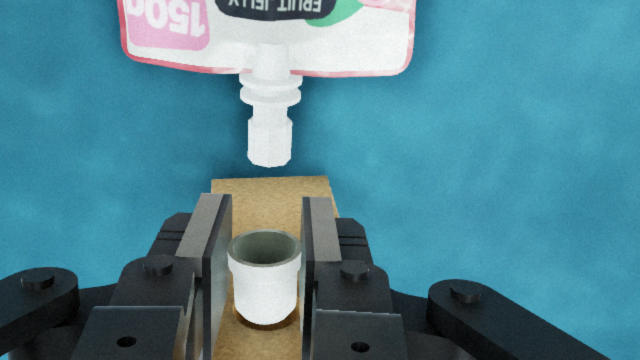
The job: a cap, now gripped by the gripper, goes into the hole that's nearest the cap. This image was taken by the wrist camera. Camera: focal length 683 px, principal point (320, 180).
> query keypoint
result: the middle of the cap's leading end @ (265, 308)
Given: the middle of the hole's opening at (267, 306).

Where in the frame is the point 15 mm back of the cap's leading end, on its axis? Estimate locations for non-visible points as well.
(265, 253)

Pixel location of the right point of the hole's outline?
(303, 306)

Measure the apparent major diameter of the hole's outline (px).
70 px

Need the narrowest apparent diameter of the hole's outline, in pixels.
46 px

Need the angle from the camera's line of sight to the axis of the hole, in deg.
50 deg

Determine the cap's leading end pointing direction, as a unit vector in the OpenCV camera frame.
[-0.03, 0.90, 0.42]

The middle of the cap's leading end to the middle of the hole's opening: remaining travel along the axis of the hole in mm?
1.4 mm

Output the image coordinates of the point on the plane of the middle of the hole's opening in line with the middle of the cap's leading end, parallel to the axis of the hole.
(265, 313)

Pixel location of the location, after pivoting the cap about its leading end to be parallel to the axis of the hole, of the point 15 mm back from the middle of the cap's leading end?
(265, 256)

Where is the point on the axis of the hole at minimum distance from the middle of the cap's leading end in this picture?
(267, 302)

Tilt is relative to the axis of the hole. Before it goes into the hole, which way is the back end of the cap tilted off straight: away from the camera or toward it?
The back end is tilted 4° away from the camera.

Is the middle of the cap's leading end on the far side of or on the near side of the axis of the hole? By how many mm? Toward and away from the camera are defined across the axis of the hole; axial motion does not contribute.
Near side, 2.3 mm

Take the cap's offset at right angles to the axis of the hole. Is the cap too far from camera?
No

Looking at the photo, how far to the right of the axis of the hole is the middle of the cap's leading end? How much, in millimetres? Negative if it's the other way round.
-0.4

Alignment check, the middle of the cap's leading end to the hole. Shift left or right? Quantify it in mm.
Right, 0.4 mm
